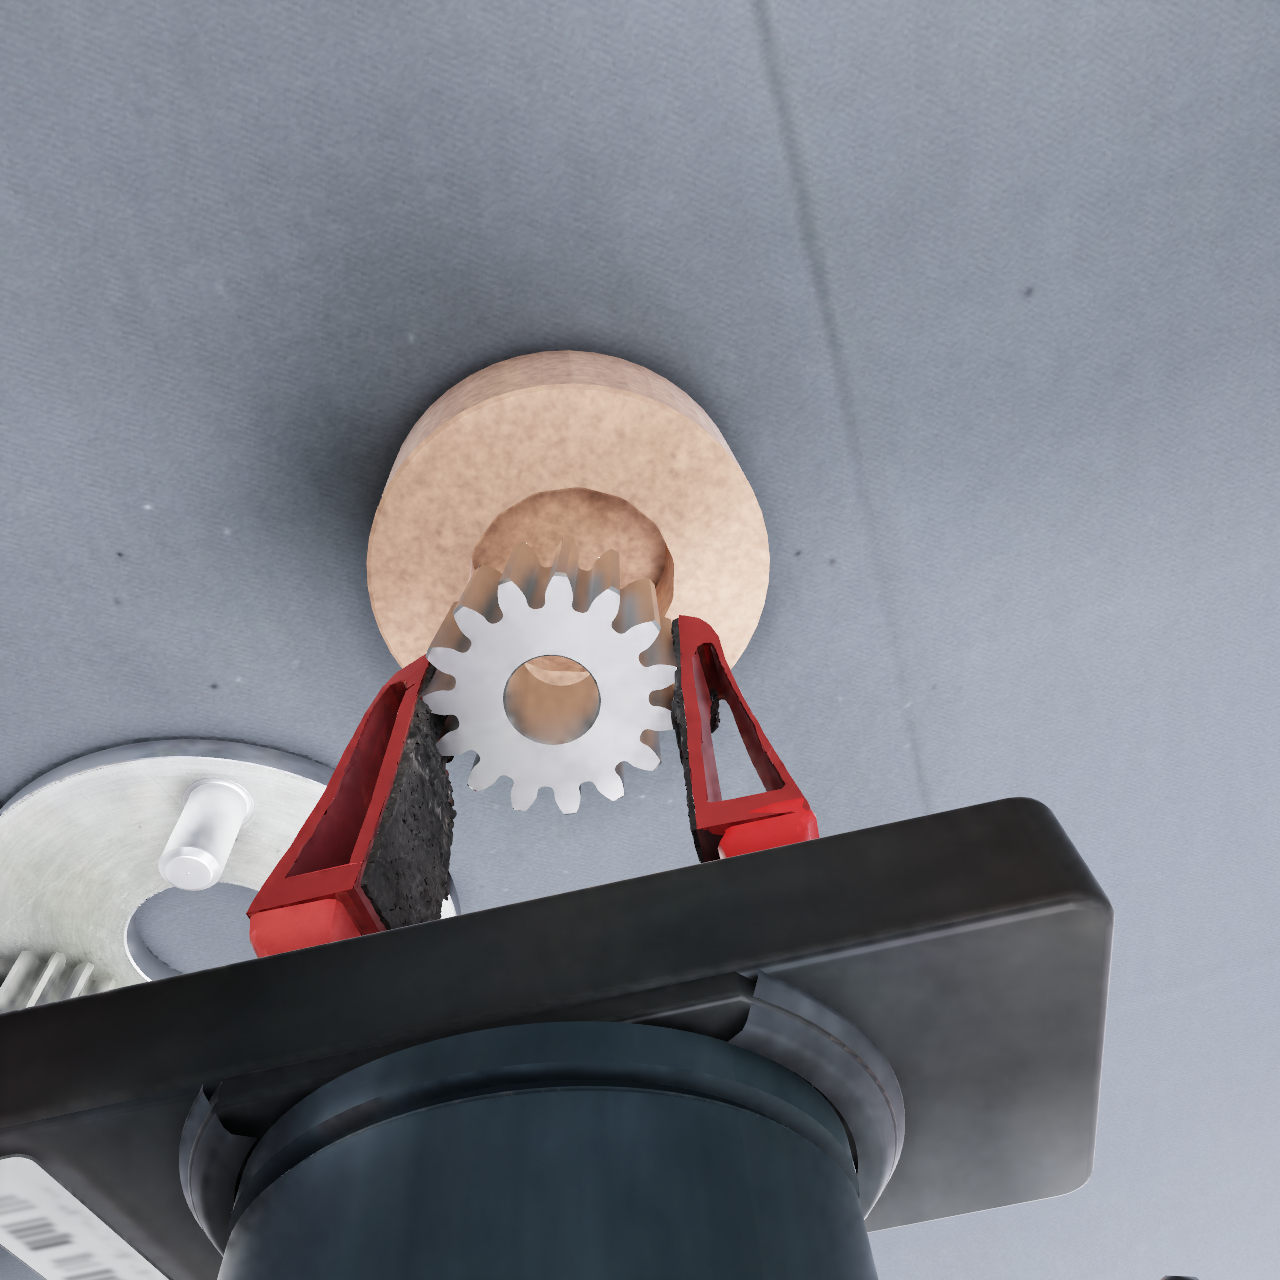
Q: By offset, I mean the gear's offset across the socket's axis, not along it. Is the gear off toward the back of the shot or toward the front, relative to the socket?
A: Toward the front
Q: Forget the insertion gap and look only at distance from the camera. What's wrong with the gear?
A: Too close to the camera.
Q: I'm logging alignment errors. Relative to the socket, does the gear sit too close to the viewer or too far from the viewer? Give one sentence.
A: It sits too close to the viewer.
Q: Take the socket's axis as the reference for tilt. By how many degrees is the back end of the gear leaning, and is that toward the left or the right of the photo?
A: 4°, toward the left.
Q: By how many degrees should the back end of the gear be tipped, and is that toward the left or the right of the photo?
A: 4°, toward the right.
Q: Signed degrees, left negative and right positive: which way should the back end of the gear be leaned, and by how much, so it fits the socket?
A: +4°
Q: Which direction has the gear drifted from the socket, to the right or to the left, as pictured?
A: It has drifted to the left.
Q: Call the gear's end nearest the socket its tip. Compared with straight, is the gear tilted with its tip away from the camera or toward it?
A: It's tilted with its tip away from the camera.
